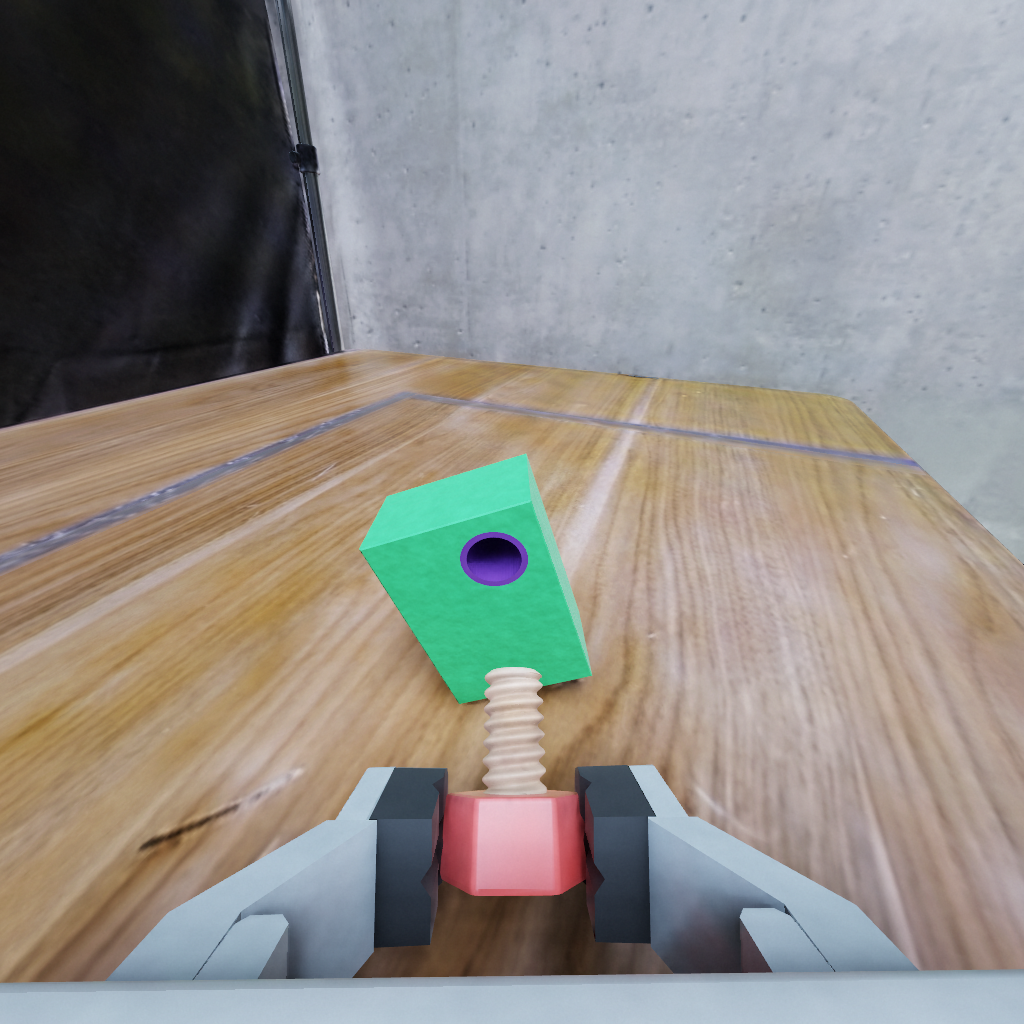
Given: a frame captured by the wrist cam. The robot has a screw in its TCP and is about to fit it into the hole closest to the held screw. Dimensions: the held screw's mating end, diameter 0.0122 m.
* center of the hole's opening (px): (494, 560)
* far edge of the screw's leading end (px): (512, 676)
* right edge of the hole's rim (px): (521, 560)
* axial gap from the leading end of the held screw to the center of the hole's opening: 29 mm
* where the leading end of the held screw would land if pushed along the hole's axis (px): (512, 583)
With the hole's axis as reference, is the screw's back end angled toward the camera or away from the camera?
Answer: away
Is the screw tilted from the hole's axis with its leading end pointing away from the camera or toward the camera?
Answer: toward
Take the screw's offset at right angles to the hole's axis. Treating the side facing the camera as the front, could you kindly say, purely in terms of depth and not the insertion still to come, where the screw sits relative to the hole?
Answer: Behind it
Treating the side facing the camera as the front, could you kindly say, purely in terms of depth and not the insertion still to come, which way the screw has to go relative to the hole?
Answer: Toward the front
